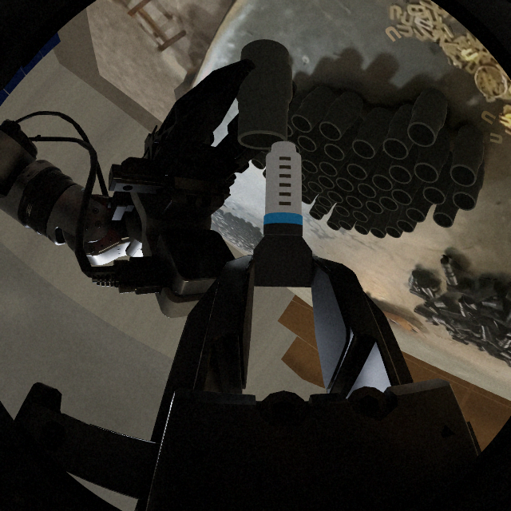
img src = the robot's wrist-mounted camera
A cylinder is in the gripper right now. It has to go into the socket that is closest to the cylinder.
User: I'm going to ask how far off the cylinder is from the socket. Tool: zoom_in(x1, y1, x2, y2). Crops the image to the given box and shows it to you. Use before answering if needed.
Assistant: zoom_in(230, 130, 380, 280)
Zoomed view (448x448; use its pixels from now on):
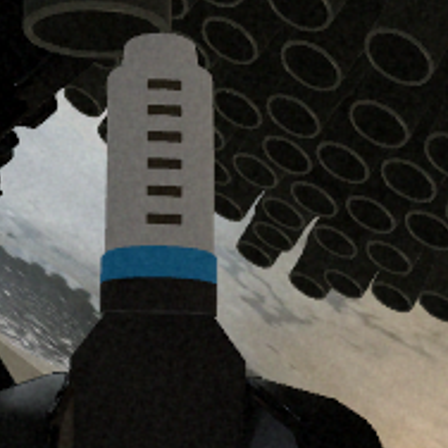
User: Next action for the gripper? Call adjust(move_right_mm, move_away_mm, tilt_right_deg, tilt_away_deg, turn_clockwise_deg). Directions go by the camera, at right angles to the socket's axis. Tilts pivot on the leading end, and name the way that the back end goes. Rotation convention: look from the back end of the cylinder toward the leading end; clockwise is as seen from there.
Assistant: adjust(-9.1, 0.3, -1, 4, 0)
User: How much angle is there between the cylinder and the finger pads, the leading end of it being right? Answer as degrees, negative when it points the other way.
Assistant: 0
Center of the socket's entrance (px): [96, 34]
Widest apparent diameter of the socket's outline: 130 px
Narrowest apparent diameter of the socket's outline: 47 px
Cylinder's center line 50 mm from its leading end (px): [156, 405]
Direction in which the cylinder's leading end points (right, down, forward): [0.02, -1.00, 0.01]
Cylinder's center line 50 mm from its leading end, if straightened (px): [150, 404]
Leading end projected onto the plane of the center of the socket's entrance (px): [160, 36]
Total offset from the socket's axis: 9.1 mm
